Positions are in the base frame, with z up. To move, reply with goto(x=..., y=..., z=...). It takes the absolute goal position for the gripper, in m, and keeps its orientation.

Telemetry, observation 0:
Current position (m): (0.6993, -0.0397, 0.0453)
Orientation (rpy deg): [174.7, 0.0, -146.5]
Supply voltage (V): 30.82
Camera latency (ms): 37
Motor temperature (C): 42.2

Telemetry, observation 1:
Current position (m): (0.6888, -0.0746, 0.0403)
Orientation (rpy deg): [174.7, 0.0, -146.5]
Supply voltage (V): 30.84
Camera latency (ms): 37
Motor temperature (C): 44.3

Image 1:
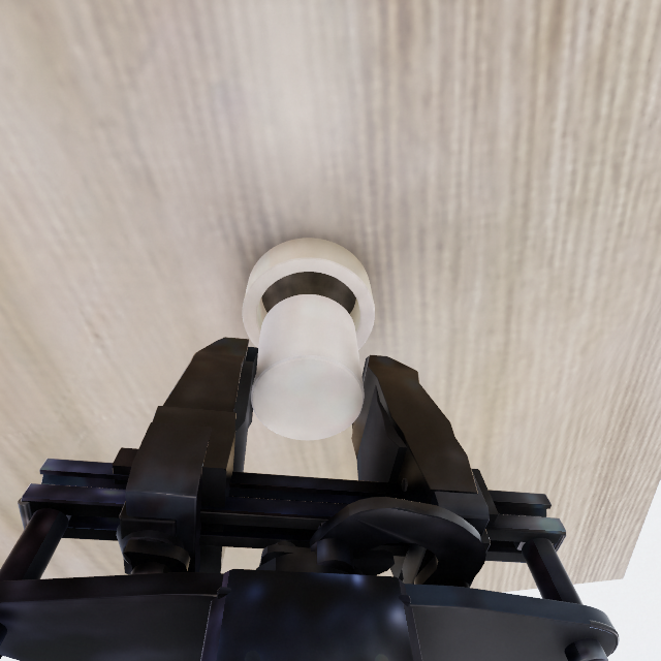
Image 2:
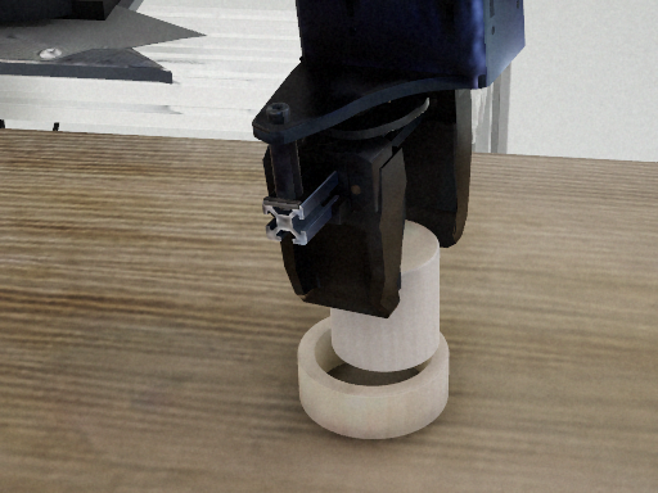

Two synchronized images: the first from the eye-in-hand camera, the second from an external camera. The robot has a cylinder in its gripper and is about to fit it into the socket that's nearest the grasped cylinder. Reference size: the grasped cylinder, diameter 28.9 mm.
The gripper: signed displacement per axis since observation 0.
(-0.0105, -0.0349, -0.0050)

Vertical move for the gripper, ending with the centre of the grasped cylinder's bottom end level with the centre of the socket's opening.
goto(x=0.6888, y=-0.0746, z=0.0365)

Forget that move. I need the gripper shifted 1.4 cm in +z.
goto(x=0.6888, y=-0.0746, z=0.0543)
